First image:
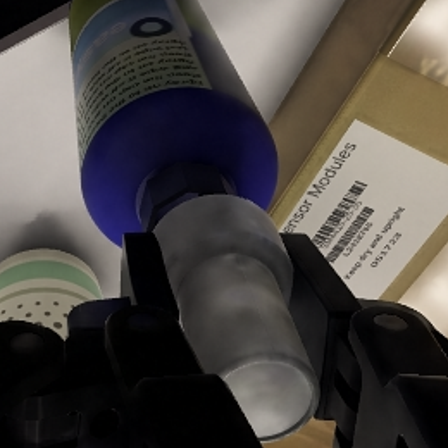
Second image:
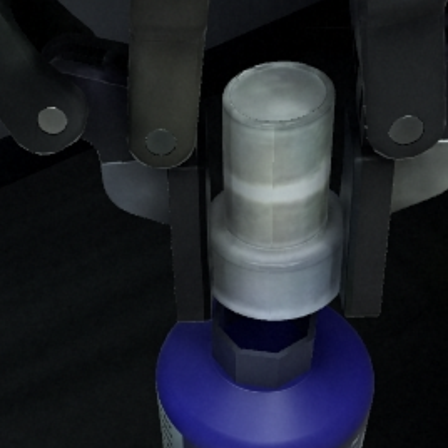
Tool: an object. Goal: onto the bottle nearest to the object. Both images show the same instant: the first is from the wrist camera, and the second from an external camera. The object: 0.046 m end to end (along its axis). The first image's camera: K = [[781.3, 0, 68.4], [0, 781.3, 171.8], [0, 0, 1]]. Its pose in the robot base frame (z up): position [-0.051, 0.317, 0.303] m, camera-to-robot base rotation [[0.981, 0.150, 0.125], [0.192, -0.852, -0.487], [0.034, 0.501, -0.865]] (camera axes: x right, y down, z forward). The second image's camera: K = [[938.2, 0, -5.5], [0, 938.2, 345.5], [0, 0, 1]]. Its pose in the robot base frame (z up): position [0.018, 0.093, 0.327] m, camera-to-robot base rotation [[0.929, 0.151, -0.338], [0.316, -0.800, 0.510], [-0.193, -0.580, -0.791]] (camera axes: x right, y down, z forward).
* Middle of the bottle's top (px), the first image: [194, 229]
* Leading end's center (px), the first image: [212, 252]
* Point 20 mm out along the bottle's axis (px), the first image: [211, 283]
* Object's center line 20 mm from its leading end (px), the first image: [231, 308]
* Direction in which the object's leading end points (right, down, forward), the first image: [-0.01, -0.44, 0.90]
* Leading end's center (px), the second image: [273, 270]
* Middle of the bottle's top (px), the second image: [264, 316]
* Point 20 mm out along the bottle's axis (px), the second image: [268, 257]
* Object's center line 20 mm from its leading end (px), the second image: [275, 199]
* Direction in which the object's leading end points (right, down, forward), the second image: [0.20, 0.64, 0.74]
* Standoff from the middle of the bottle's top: 12.7 mm
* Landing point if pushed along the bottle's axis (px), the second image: [271, 306]
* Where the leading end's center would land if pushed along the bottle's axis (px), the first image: [202, 220]

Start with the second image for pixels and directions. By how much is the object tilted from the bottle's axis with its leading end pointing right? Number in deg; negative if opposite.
+1

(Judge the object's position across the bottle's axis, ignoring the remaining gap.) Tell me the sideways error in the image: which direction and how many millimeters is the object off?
Right, 1.2 mm

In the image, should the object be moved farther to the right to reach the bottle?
No

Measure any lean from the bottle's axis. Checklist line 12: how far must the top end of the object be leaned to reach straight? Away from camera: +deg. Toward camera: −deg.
-4°

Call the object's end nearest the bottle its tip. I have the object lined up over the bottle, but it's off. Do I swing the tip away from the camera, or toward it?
Away from the camera.

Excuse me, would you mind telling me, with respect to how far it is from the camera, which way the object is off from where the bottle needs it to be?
Too far from the camera
